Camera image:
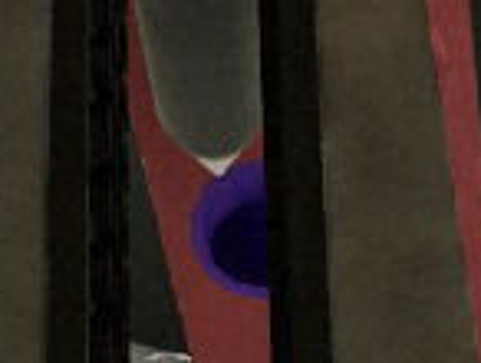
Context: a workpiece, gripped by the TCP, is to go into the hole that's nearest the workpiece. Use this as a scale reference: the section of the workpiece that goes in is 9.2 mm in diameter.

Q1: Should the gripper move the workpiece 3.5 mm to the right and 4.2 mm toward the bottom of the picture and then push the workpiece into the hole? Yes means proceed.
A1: No. Tilt the workpiece's rear end 9° toward the bottom of the picture, pivoting on its leading end. Then make that move, and guide it straight in.
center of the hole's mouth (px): [259, 228]
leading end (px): [218, 171]
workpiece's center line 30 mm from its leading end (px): [207, 59]
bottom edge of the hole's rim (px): [260, 287]
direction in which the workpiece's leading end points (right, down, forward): [0.05, 0.43, 0.90]
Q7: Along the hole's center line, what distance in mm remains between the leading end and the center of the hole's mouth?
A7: Can't tell exactly when looking along the axis: about 0 to 21 mm. A side view would help.
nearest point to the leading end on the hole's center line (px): [258, 219]
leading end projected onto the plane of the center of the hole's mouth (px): [220, 182]
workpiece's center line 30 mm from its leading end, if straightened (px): [209, 118]
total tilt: 9°
